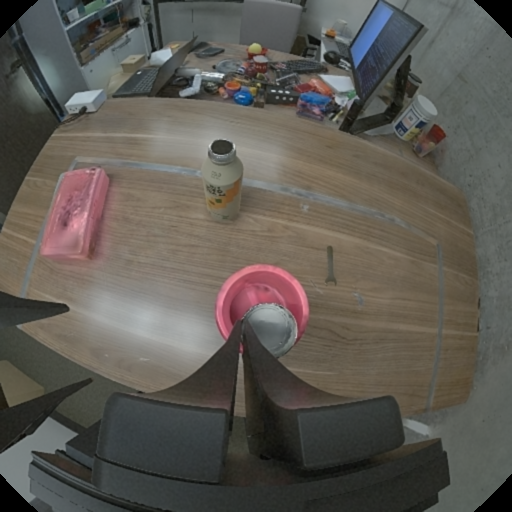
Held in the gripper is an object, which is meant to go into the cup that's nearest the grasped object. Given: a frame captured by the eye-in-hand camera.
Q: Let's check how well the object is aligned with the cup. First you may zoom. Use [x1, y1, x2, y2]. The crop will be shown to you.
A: [170, 200, 390, 420]
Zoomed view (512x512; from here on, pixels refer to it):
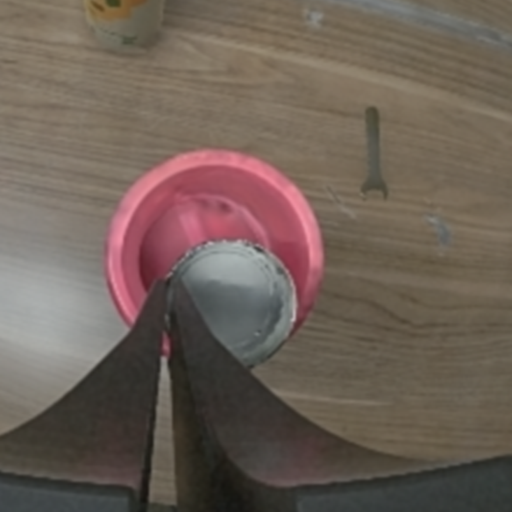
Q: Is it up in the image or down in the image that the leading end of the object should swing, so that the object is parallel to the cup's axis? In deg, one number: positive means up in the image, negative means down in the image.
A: -6
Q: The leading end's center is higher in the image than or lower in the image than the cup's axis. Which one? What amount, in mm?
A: 12.9 mm lower
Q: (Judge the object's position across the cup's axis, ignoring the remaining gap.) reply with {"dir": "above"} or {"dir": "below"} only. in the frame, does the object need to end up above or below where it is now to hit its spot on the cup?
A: {"dir": "above"}
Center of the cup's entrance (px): [218, 258]
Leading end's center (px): [223, 299]
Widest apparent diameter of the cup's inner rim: 188 px
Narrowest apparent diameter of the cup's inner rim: 186 px
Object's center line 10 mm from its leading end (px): [227, 304]
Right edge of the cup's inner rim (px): [309, 256]
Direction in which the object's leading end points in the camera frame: [-0.09, 0.16, 0.98]
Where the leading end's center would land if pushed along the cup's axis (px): [220, 298]
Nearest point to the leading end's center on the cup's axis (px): [221, 257]
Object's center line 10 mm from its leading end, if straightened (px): [228, 300]
